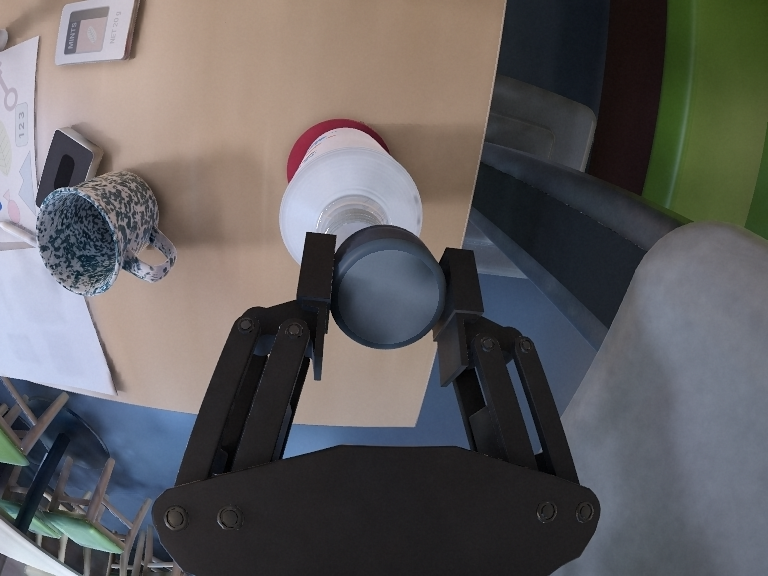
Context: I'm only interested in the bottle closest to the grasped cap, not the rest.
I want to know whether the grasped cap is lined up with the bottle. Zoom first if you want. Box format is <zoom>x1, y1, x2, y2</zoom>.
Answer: <zoom>260, 150, 470, 360</zoom>
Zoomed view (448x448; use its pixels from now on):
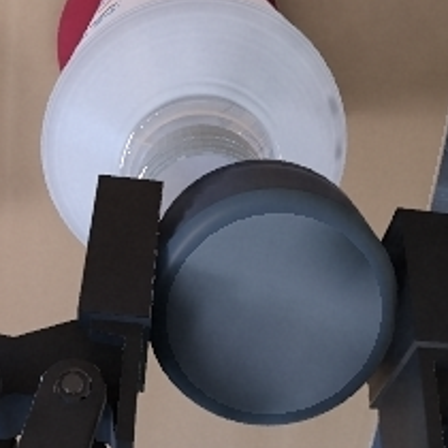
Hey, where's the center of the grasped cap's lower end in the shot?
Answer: [261, 268]
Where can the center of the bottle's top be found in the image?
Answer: [205, 217]
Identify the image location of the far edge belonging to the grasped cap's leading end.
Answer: [280, 367]
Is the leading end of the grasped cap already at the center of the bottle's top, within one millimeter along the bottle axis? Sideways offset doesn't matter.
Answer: No
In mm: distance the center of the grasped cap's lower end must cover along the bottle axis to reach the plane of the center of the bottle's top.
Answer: 28.9 mm
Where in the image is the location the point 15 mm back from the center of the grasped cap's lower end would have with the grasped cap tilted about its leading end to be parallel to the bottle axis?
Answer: [276, 324]
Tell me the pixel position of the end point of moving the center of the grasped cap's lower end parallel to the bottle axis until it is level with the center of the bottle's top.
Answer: [240, 193]
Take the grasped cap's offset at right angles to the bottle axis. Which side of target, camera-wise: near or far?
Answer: Near.
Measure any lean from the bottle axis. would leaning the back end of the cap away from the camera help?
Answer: yes
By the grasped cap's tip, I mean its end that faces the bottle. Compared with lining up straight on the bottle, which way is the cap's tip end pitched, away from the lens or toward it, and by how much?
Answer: Away from the lens, 7°
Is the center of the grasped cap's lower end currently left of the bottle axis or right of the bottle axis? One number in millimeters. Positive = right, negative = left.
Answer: +6.7
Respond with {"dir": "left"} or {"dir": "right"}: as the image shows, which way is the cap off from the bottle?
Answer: {"dir": "right"}
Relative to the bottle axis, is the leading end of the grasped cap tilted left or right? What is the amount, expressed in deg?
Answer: 0°
